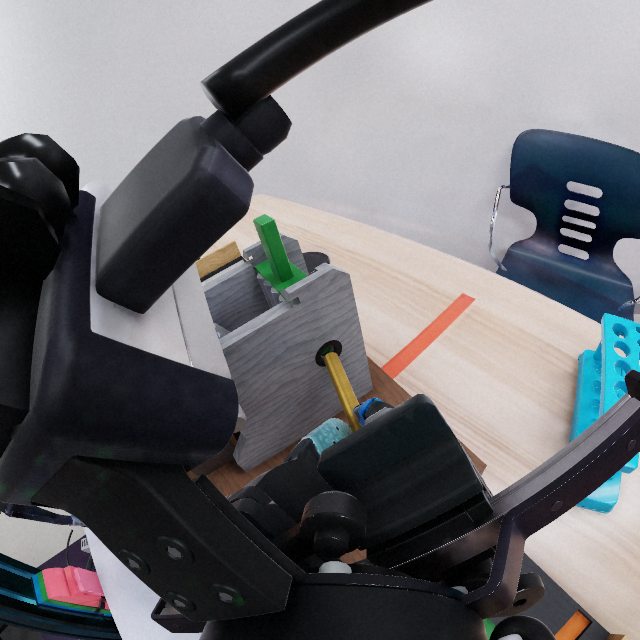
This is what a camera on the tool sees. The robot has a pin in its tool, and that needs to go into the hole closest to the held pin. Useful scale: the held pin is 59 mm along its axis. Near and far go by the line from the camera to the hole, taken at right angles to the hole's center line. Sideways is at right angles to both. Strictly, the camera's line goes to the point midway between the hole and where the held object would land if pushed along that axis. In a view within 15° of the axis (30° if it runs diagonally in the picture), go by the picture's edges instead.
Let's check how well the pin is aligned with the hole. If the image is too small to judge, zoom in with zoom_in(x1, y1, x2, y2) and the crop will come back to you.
zoom_in(290, 310, 390, 410)
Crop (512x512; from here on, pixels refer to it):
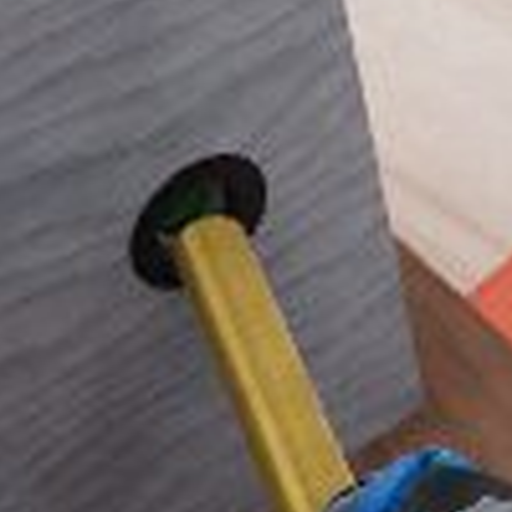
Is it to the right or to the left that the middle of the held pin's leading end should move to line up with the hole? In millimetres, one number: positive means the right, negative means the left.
0.7
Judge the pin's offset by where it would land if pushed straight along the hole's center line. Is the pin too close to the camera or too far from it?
Too close
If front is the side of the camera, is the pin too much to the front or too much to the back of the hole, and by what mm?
Too much to the front, 3.8 mm.
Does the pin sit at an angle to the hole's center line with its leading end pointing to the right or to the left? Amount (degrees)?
Right, 15 degrees
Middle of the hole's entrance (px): (199, 222)
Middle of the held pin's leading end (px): (206, 240)
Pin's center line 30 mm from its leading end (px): (297, 458)
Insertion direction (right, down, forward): [-0.50, -0.50, 0.70]
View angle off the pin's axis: 49 degrees
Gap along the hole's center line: 5.6 mm
